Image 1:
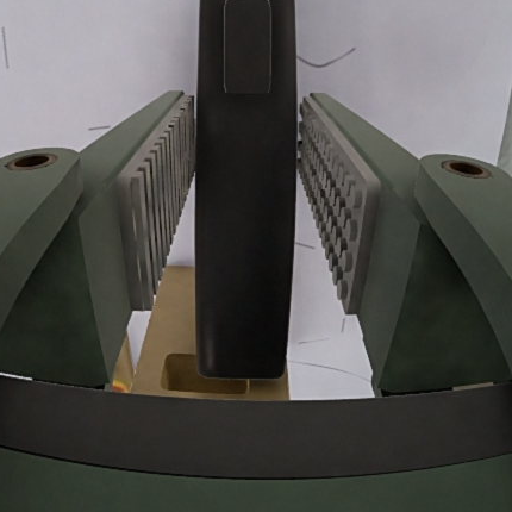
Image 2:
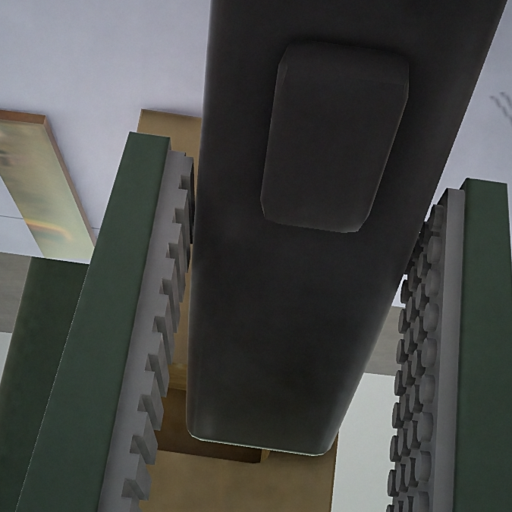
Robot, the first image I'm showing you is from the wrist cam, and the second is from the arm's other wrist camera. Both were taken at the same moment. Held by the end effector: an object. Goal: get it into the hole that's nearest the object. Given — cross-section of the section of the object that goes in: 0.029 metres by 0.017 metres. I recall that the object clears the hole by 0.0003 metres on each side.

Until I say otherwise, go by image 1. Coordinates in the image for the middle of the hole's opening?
[205, 373]

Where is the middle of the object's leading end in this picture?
[240, 366]

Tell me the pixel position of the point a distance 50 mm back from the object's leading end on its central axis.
[244, 225]

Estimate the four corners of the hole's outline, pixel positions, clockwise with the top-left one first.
[166, 352], [249, 356], [249, 394], [158, 389]

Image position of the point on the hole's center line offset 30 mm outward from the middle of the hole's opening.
[204, 306]

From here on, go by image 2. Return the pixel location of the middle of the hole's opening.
[202, 410]

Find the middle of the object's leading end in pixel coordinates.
[261, 409]

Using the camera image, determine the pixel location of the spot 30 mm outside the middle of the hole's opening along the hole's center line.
[202, 384]

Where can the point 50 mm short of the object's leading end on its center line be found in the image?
[286, 293]

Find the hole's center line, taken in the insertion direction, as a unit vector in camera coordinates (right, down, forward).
[-0.07, 0.36, 0.93]

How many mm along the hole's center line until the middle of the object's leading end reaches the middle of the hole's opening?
2.5 mm

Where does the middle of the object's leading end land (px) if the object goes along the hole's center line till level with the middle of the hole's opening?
[260, 411]

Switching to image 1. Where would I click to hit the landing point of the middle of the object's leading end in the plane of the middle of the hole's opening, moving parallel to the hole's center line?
[240, 371]

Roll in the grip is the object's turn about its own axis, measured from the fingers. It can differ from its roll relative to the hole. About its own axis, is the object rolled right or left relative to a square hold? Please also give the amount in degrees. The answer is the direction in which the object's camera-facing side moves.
0°

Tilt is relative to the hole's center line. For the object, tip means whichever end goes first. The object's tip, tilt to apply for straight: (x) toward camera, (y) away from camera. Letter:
y

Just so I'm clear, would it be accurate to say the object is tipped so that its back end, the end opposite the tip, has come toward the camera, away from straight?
No

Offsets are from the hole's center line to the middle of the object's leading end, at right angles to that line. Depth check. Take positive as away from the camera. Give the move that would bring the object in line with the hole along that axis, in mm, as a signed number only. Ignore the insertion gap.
-1.1

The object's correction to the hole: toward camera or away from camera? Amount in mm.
Toward camera, 1.1 mm.

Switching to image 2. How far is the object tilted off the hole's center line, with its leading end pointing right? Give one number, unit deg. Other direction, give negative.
-1
